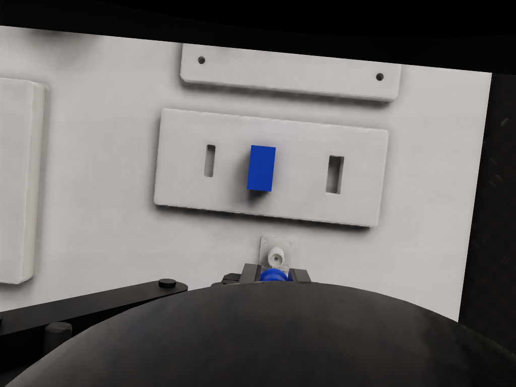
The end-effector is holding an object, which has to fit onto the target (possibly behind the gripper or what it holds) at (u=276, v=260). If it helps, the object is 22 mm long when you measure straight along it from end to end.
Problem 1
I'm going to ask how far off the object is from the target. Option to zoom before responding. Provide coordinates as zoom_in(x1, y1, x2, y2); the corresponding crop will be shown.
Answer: zoom_in(230, 220, 330, 320)
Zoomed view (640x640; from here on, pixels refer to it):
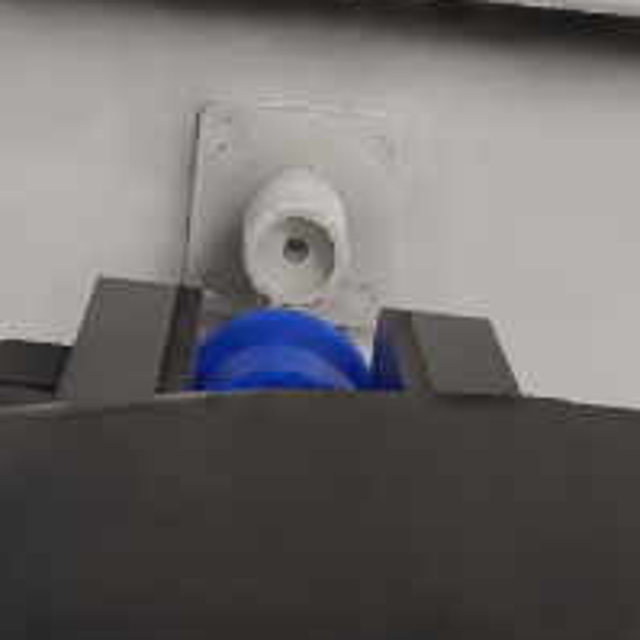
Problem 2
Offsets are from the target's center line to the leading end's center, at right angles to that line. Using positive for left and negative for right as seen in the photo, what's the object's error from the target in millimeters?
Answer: +1.5 mm
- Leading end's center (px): [275, 409]
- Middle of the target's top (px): [295, 256]
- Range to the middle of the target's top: 21.4 cm
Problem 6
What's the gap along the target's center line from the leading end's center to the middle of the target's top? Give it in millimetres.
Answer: Hard to tell when looking along the axis: probably 26 to 48 mm. A side view would help.
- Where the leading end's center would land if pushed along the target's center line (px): [276, 292]
